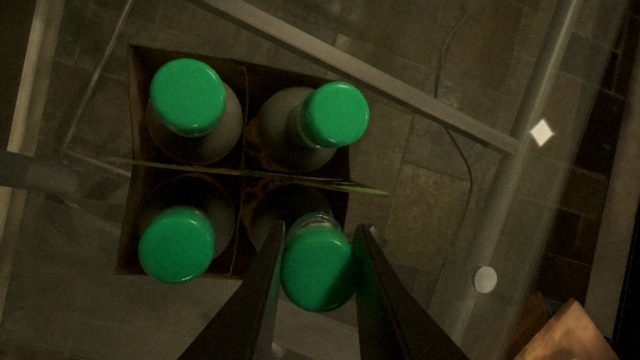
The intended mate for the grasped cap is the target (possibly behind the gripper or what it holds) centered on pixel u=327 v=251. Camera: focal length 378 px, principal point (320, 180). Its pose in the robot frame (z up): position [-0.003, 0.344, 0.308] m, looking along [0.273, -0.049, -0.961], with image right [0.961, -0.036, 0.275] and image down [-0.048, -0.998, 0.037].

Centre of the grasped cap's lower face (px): (318, 261)
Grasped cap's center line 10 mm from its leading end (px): (319, 269)
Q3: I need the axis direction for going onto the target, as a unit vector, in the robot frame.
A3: [0.00, 0.00, -1.00]
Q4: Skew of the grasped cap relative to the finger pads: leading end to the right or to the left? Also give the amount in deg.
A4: 0.1 degrees right
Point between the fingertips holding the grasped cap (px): (317, 226)
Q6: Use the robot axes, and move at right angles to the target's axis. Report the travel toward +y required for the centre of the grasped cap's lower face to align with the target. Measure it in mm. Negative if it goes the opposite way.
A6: -0.9
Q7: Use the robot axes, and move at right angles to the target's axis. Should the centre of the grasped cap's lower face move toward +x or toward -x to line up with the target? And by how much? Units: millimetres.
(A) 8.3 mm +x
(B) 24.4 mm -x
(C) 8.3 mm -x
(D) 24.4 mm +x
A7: A
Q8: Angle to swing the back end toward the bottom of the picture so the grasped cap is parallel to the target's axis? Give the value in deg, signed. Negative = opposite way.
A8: -0.1
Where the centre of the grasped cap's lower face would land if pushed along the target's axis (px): (307, 251)
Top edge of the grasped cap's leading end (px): (318, 224)
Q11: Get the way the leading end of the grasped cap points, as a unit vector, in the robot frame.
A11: [0.24, -0.01, -0.97]
